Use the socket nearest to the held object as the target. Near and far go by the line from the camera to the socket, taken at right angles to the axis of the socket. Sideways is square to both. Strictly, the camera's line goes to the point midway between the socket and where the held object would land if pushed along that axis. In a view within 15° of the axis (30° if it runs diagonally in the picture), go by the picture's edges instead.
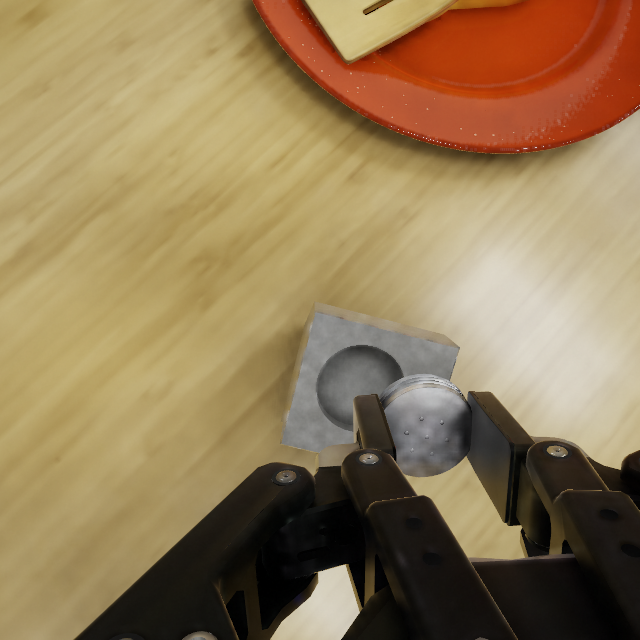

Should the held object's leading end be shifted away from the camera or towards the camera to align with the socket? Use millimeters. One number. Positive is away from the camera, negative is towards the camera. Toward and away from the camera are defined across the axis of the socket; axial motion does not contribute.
-6.4
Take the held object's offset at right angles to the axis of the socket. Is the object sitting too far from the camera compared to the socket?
Yes
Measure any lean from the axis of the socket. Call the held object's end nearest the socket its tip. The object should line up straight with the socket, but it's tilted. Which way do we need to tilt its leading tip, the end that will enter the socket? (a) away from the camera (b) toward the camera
a
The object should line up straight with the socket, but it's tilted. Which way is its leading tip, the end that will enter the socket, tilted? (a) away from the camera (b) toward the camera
b
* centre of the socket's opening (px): (360, 389)
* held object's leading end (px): (419, 419)
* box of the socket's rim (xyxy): [316, 345, 405, 431]
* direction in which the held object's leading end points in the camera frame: [-0.03, -0.30, 0.95]
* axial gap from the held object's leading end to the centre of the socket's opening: 31.4 mm
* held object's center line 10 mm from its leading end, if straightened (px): (426, 431)
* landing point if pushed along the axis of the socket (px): (403, 389)
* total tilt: 8.0°
